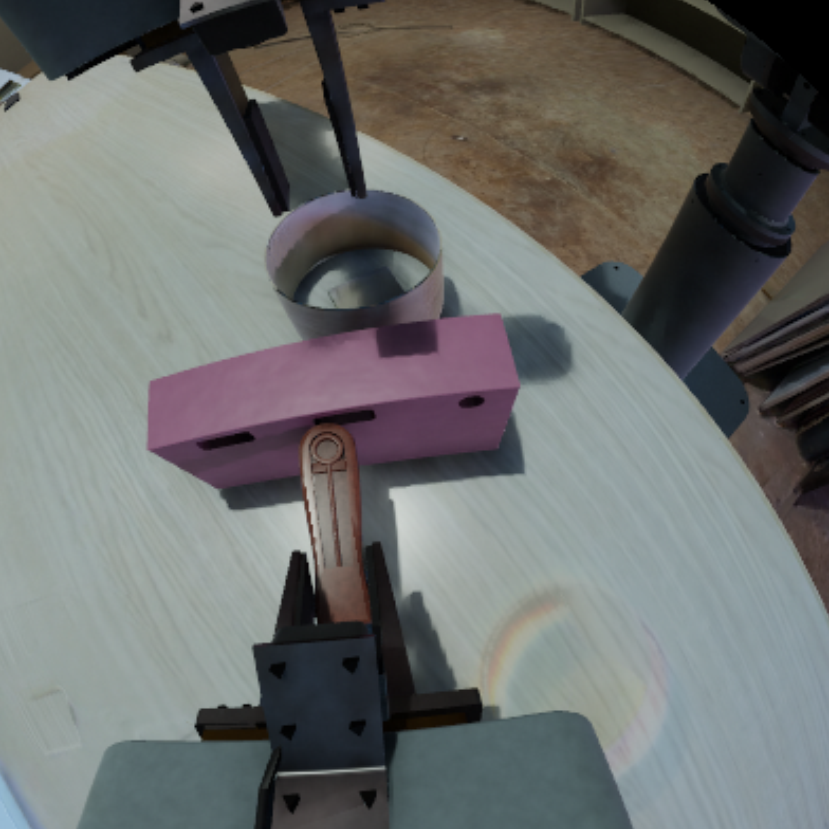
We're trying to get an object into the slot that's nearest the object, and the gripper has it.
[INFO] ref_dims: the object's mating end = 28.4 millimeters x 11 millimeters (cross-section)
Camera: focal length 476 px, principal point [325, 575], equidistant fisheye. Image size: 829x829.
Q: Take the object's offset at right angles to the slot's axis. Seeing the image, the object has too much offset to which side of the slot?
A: The left

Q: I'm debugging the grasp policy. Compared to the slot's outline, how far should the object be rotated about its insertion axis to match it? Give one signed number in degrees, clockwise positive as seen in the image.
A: -7°

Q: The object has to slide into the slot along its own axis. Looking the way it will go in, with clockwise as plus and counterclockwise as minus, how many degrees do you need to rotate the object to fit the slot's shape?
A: -7°
